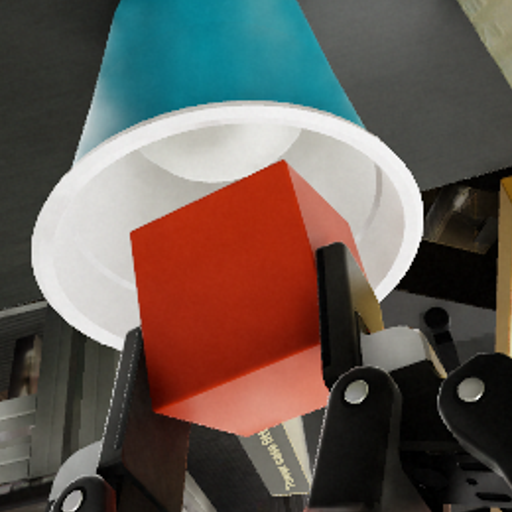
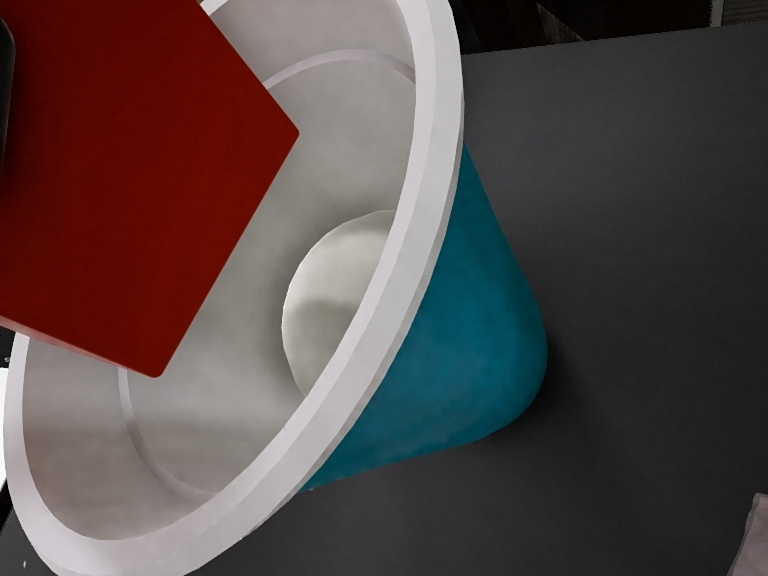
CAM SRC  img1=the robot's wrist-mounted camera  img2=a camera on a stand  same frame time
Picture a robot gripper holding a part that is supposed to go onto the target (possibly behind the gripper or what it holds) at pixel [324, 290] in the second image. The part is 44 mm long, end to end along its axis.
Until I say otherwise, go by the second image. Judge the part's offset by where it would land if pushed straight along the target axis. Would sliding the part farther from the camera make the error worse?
Yes
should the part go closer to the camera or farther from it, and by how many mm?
closer to the camera, 4.7 mm
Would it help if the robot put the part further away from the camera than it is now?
No
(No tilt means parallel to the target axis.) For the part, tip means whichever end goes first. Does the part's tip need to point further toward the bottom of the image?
No
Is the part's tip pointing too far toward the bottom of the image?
Yes
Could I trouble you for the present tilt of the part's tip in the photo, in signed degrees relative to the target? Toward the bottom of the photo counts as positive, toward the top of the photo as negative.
+13°
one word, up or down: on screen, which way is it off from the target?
down
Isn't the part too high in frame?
No
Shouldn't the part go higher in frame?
Yes
